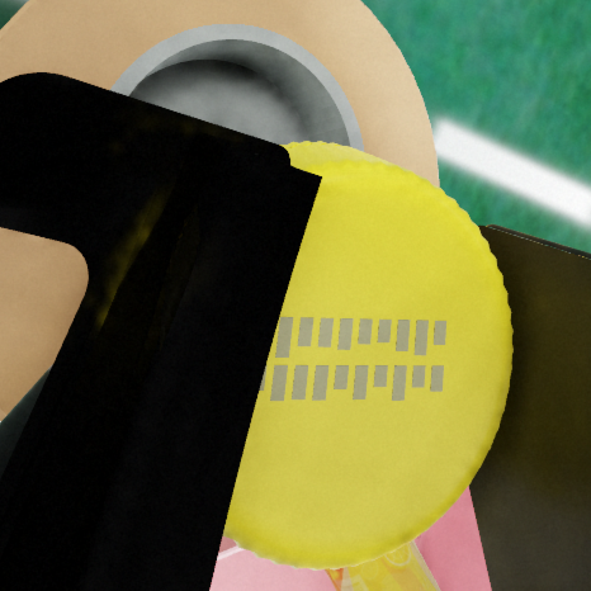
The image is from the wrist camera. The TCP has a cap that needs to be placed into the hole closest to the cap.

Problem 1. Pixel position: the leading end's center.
[305, 283]
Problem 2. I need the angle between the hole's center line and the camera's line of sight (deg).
21.9
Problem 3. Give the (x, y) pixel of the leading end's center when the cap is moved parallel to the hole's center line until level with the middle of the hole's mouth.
[278, 279]
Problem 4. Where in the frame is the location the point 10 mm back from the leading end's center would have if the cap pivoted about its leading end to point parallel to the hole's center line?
[351, 290]
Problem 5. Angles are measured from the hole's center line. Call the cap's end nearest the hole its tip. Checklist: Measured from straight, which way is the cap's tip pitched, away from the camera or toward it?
The tip is pitched 15.2° away from the camera.
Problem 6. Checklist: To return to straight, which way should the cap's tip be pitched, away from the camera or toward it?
The tip should be pitched 15.2° toward the camera.
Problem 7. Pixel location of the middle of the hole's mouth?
[241, 166]
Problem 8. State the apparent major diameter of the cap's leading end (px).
307
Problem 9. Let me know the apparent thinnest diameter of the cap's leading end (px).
267
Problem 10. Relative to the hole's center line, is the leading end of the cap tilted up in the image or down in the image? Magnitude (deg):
11.7° up
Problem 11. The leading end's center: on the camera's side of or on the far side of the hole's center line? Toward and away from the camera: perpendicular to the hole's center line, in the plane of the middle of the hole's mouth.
Far side
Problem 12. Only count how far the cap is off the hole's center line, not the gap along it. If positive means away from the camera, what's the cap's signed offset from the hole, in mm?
+5 mm
